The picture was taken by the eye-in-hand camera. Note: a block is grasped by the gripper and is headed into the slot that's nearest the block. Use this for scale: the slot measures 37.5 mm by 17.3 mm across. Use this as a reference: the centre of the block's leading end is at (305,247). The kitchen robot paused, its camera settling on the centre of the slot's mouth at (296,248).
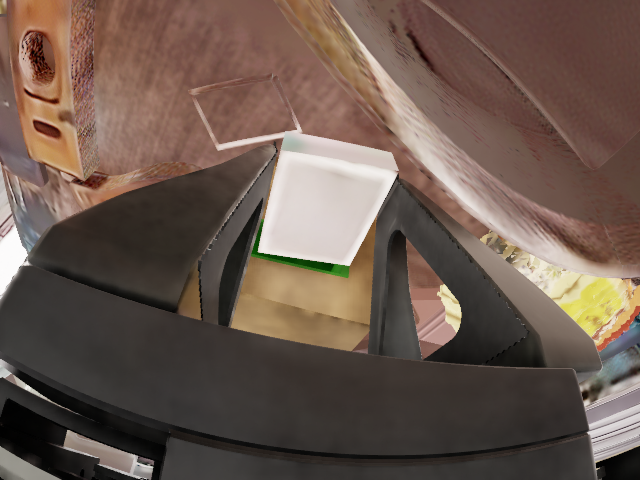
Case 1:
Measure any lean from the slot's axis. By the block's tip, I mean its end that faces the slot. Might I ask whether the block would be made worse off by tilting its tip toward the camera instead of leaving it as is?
Yes

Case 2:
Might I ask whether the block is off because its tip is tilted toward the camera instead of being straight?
Yes

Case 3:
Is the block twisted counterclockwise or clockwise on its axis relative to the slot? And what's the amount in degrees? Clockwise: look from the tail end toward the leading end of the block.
Counterclockwise, 6°

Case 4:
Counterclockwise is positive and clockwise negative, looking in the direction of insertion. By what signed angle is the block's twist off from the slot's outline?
+6°

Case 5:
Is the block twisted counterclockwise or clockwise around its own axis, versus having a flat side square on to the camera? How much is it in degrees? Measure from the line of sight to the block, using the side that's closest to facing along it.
Counterclockwise, 12°

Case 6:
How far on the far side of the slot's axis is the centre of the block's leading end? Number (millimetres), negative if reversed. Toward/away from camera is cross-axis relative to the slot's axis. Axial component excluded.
-0.1

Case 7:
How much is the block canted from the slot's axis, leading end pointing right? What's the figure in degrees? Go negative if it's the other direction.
0

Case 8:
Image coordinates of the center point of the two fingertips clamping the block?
(331,177)

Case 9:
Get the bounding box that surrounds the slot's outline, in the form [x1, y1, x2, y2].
[244, 221, 344, 272]

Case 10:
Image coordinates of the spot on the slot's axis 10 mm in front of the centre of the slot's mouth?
(301,230)

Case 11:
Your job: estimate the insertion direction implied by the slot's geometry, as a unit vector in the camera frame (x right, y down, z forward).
[-0.25, 0.64, 0.72]

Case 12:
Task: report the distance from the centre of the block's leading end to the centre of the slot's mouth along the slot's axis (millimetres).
2.0 mm

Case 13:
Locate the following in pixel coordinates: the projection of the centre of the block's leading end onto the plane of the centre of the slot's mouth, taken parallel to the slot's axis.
(304,251)
